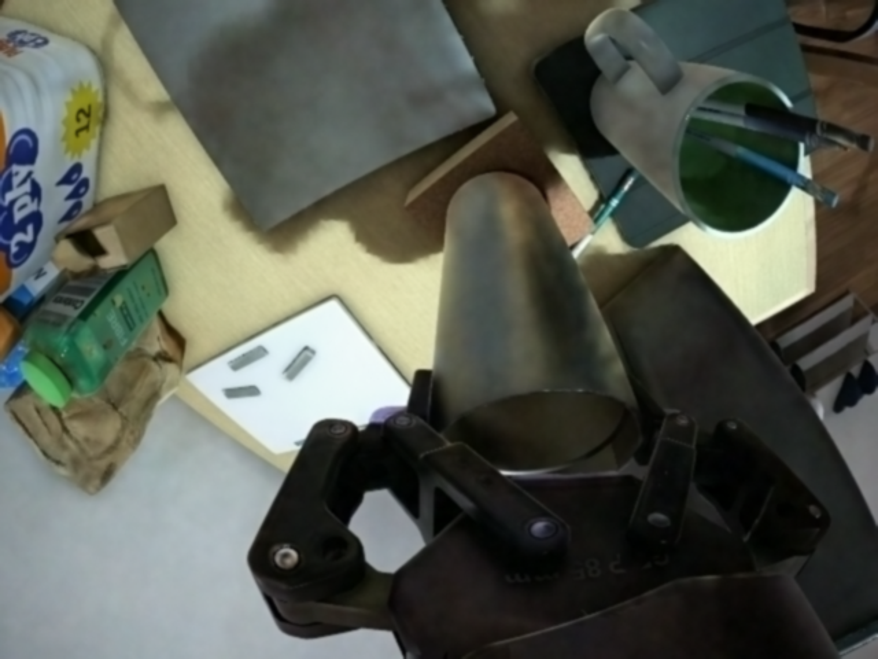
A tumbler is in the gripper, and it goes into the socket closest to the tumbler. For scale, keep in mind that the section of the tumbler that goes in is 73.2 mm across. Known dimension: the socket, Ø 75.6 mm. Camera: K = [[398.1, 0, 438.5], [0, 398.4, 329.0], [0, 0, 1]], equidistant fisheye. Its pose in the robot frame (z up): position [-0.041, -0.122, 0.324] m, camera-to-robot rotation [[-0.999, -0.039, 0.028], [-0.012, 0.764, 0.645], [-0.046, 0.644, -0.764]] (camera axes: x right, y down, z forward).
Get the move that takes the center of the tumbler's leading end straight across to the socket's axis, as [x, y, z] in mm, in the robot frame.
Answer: [-6.8, 5.9, 0.0]
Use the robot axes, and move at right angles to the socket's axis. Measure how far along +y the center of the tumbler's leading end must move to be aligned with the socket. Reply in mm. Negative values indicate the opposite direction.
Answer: 5.9
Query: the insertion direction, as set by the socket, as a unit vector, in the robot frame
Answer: [0.00, 0.00, -1.00]
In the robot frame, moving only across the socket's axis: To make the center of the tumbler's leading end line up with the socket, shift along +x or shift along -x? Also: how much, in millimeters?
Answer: -x, 6.8 mm
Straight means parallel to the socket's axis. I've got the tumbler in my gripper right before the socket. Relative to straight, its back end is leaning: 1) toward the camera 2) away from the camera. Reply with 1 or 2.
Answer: 2
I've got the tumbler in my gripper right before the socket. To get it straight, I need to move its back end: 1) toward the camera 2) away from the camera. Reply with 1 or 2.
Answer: 1
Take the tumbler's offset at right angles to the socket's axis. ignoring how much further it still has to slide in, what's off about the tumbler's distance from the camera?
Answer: it's too close
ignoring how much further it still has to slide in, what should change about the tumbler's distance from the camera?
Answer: make it farther
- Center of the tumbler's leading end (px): (497, 218)
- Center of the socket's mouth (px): (503, 214)
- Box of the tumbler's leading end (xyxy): [447, 171, 546, 260]
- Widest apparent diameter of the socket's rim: 97 px
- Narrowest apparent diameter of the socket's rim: 88 px
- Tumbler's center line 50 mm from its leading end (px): (504, 253)
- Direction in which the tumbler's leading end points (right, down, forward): [0.04, -0.66, 0.75]
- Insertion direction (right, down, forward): [0.05, -0.64, 0.76]
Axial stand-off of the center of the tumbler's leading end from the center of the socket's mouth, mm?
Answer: Hard to tell from this far: roughly 11 to 43 mm. A closer look would settle it.
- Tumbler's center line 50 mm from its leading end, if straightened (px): (503, 251)
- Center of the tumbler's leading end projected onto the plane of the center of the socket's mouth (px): (495, 207)
